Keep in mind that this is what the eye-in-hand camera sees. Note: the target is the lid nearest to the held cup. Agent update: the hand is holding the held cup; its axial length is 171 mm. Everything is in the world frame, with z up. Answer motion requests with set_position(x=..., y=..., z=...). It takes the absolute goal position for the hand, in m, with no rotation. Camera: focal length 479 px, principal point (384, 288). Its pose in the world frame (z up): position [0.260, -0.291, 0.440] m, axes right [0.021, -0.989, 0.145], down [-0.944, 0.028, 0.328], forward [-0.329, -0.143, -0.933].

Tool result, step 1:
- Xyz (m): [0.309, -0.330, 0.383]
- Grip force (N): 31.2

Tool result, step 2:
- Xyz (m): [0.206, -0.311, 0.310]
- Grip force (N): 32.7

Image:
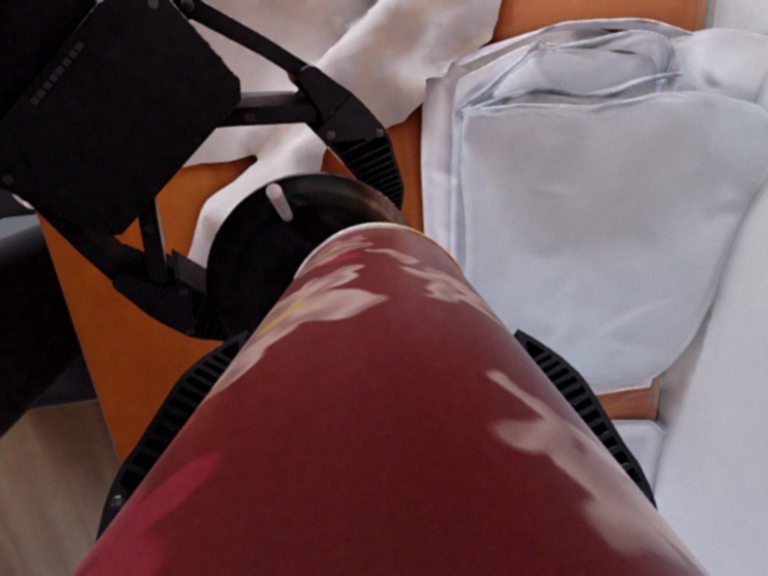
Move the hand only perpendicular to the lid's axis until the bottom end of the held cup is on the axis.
set_position(x=0.206, y=-0.289, z=0.310)
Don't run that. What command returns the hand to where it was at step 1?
set_position(x=0.309, y=-0.330, z=0.383)
